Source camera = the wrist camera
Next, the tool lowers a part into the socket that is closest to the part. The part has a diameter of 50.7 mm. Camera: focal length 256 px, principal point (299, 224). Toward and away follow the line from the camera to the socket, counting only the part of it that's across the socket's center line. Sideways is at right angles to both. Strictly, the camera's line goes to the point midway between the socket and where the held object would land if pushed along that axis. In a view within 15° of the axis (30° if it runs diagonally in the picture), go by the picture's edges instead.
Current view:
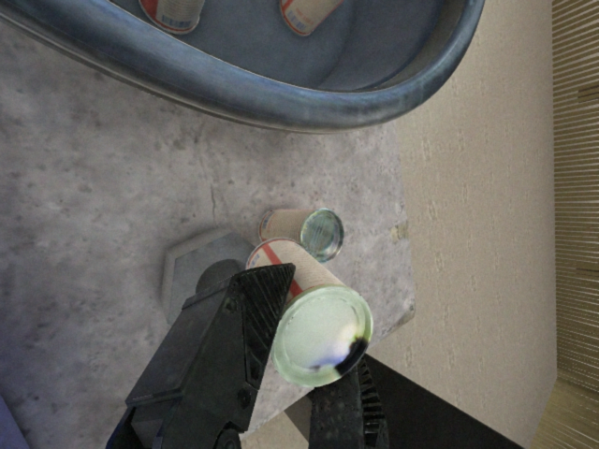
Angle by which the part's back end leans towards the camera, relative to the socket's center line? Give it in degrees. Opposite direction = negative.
8
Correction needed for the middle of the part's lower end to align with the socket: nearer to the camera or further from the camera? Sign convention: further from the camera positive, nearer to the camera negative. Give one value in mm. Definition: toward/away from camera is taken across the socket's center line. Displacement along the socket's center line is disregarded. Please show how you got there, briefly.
Leading end at (278, 268), socket at (227, 289)
Gap along the axis ≈ 44.0 mm
Pushed straight in, it lands at (255, 259)
Its miss has a component of 8.3 px further from the camera
Scale that way ≈ 1.02 px/mm
Offset = 8.3 / 1.02 = 8.1 mm
=> -8.1
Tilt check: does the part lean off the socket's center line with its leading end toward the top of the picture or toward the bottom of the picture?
up
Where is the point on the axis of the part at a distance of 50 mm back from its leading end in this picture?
(299, 299)
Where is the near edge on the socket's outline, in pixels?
(200, 275)
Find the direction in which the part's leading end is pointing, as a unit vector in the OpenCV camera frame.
[-0.32, -0.20, 0.93]
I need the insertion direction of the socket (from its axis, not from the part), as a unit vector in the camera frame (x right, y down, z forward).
[-0.56, -0.05, 0.83]
